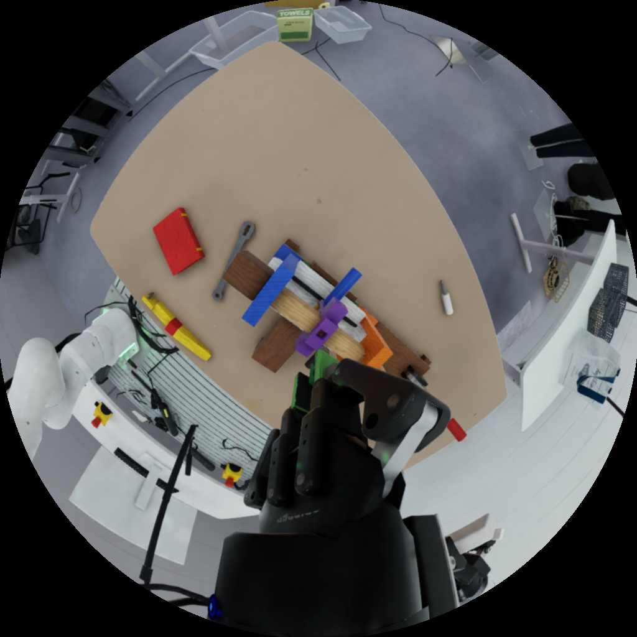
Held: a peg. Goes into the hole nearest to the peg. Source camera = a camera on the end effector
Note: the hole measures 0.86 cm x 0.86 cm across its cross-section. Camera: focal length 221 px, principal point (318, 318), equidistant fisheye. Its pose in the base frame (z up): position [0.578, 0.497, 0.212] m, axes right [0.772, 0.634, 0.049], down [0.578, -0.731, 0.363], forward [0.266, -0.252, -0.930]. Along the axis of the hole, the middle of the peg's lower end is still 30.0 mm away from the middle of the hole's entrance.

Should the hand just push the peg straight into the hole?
Not yet. Swing the peg's tail end 4.7 degrees right, pivoting on its leading end. Turn it 12.0 degrees counterclockwise, as seen from its tail end. Then slide it straight in.
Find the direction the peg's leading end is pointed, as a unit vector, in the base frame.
[0.05, 0.07, -1.00]
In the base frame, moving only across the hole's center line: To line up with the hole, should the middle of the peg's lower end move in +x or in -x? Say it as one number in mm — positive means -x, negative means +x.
-0.1
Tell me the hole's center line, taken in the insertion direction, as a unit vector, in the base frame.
[0.00, 0.00, -1.00]
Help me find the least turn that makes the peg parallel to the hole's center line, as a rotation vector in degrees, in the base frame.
[-4, 3, 0]
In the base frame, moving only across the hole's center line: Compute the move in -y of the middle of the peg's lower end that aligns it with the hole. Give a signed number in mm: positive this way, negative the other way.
0.2
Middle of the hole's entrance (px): (321, 334)
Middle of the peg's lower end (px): (323, 348)
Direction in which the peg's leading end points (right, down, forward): [0.03, -0.38, 0.92]
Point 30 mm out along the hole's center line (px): (323, 348)
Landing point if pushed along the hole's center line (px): (321, 334)
